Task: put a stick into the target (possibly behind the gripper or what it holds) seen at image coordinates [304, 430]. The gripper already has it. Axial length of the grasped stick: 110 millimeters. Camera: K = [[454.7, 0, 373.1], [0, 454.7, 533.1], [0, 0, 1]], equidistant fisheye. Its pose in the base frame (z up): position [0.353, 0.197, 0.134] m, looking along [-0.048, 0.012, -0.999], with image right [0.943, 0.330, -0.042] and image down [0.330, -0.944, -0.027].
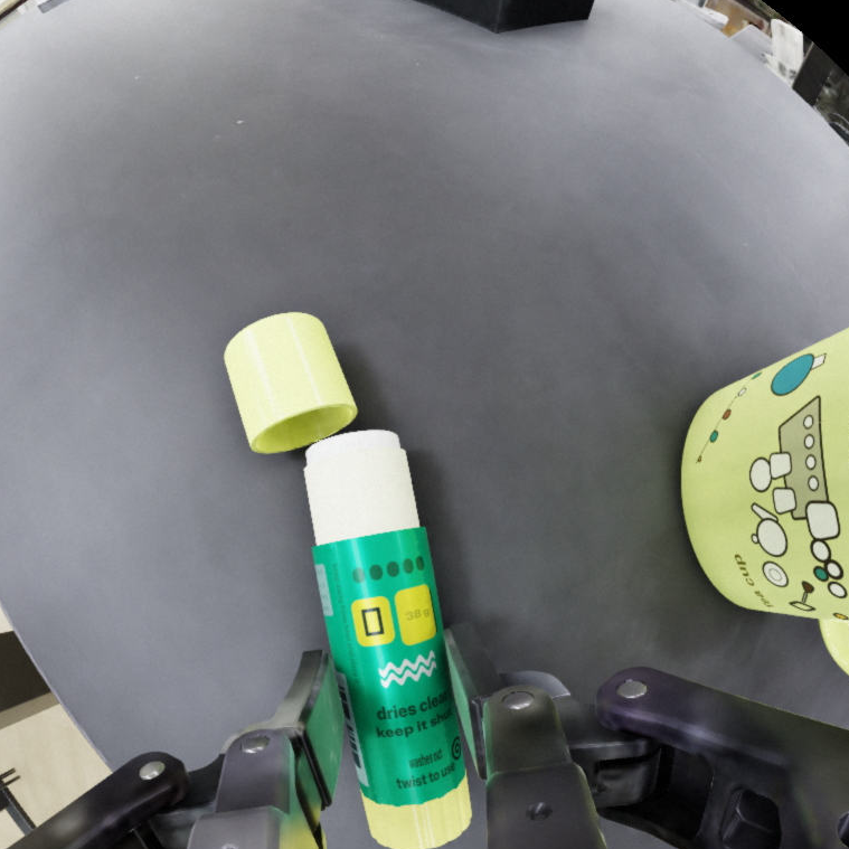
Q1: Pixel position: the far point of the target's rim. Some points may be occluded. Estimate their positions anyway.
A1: (311, 442)
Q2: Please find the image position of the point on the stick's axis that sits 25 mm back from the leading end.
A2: (368, 537)
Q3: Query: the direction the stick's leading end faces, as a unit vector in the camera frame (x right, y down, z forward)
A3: [-0.18, -0.98, 0.04]
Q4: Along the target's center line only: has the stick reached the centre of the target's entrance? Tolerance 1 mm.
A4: no
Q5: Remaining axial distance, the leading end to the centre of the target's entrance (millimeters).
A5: 8.6 mm
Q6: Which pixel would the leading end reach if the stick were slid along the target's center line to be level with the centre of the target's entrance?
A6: (340, 414)
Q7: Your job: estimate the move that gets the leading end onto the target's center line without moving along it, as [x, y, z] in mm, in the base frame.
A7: [-8.2, -6.8, -1.3]
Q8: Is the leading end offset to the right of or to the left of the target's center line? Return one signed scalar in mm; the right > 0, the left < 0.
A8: 10.6
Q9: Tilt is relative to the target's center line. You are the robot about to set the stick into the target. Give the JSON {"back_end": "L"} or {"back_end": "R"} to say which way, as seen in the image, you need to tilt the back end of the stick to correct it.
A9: {"back_end": "R"}
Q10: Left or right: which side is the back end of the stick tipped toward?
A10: Left
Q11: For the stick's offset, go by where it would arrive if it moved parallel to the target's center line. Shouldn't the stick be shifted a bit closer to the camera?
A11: No
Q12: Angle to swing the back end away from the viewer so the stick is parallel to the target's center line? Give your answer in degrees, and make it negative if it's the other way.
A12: 0
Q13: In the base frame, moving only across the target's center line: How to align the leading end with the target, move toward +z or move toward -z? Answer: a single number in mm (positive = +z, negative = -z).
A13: -1.3
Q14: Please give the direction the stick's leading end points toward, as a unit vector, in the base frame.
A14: [-0.49, 0.87, 0.00]
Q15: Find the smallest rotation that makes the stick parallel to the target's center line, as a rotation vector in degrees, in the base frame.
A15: [0, 0, 10]
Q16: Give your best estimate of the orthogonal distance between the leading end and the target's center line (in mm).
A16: 10.7
